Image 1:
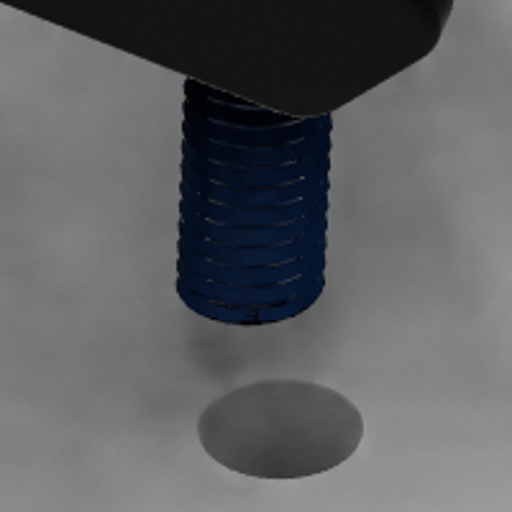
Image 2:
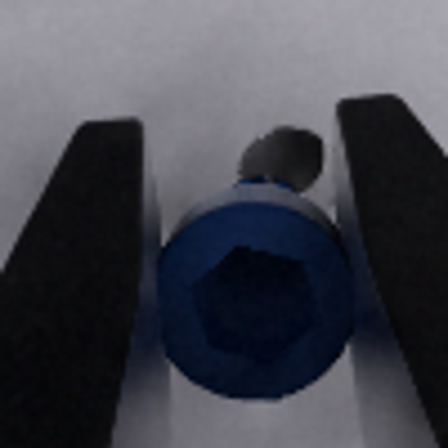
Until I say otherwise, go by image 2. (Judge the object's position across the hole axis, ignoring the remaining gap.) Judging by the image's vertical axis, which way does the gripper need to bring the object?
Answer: Up
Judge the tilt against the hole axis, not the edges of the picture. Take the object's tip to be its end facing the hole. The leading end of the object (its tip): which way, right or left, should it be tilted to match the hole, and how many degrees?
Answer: Left, 4°
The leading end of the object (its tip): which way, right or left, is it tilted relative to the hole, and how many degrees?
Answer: Right, 4°
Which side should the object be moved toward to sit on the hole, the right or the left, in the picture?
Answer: right
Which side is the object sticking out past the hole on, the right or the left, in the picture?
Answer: left
